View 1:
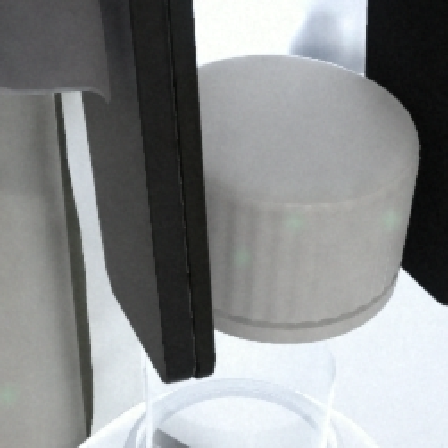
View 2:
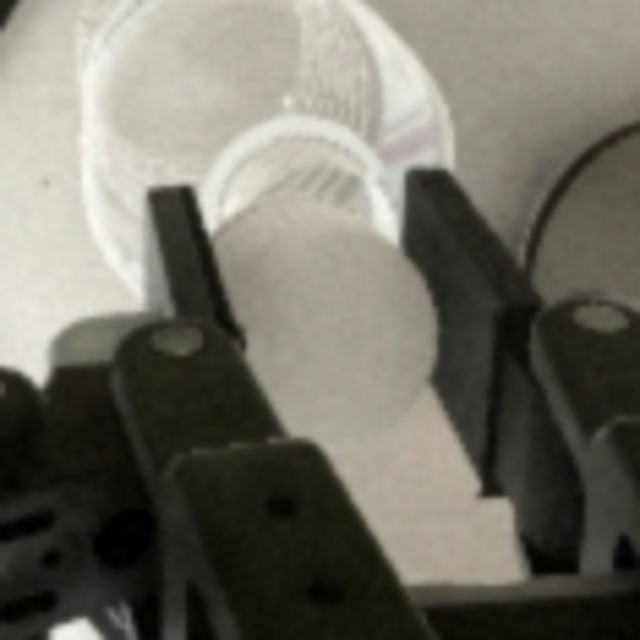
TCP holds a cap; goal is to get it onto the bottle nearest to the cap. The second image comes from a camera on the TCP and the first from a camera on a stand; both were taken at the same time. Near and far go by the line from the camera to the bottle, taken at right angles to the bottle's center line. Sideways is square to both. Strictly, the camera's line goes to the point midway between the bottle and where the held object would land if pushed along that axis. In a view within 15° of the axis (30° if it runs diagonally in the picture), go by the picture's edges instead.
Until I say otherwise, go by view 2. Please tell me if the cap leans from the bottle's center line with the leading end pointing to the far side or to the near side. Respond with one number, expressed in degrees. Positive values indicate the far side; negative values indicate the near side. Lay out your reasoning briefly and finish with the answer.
Leading end at (293, 300)
10 mm back along its center line: (310, 323)
If it were straight, that would be at (307, 328)
The difference has a component of 3.4 px to the near side
At about 8.01 px/mm, that's 3.4 / 8.01 = 0.4 mm
Its back end leans asin(0.4 / 10) = 2° that way, so its leading end points to the far side
Answer: 2
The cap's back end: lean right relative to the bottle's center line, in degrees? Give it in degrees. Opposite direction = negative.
4
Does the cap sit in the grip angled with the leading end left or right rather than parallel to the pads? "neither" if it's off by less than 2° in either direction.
neither
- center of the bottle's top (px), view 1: (243, 361)
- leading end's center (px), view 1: (279, 256)
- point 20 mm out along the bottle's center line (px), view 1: (249, 221)
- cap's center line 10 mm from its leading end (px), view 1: (284, 185)
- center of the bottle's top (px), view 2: (317, 246)
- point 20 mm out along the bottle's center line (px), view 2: (348, 294)
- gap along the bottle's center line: 11.9 mm
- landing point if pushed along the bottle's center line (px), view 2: (278, 271)
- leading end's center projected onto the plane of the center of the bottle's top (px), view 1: (273, 333)
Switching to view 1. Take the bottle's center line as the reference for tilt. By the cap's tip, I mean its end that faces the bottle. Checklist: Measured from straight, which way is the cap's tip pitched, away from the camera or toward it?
The tip is pitched 4° away from the camera.
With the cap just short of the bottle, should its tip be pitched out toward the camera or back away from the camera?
Out toward the camera
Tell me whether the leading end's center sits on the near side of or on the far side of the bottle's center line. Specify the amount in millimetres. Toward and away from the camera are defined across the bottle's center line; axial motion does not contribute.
5.3 mm to the far side
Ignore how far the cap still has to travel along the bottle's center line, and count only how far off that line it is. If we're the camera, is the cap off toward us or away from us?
away from us
